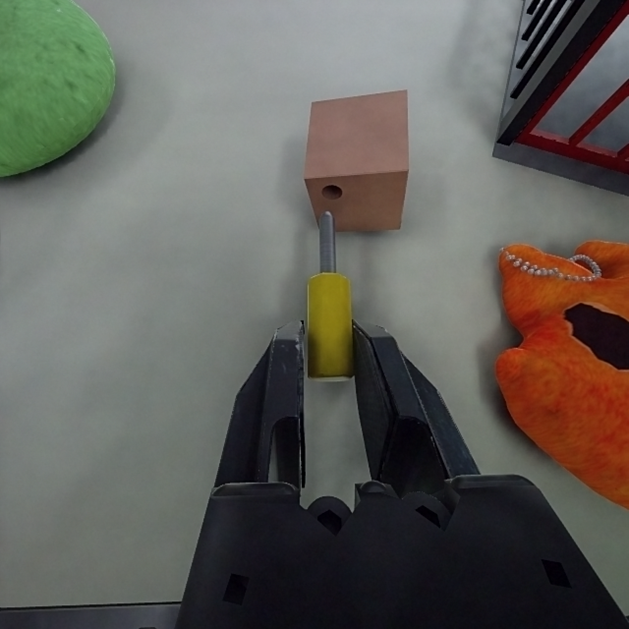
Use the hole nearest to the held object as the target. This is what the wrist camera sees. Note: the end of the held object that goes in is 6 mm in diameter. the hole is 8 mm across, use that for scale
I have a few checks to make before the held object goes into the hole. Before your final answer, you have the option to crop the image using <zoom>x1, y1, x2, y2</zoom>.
<zoom>280, 170, 400, 290</zoom>
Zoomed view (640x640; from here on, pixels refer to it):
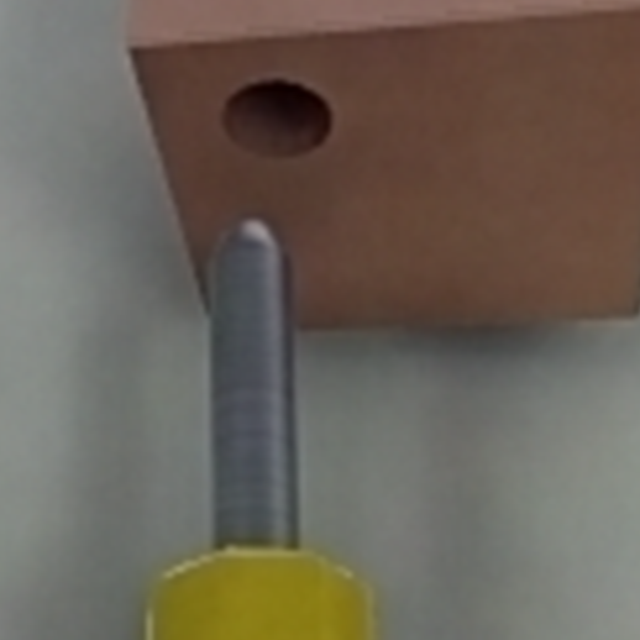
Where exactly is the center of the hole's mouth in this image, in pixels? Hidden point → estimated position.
(276, 120)
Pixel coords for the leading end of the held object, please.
(249, 235)
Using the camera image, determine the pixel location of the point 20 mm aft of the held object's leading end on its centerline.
(254, 483)
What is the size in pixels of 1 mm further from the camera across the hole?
9.8
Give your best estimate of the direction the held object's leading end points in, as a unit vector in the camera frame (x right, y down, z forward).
[0.00, -0.95, 0.32]
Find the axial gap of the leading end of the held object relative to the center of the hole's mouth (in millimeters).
7.5 mm
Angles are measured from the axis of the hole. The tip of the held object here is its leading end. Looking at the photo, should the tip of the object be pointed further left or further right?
It should be pointed further right.
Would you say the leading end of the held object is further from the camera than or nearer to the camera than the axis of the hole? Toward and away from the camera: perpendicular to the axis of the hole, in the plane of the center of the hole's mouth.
Further
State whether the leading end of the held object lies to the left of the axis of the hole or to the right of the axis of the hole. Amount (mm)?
Left, 1.3 mm
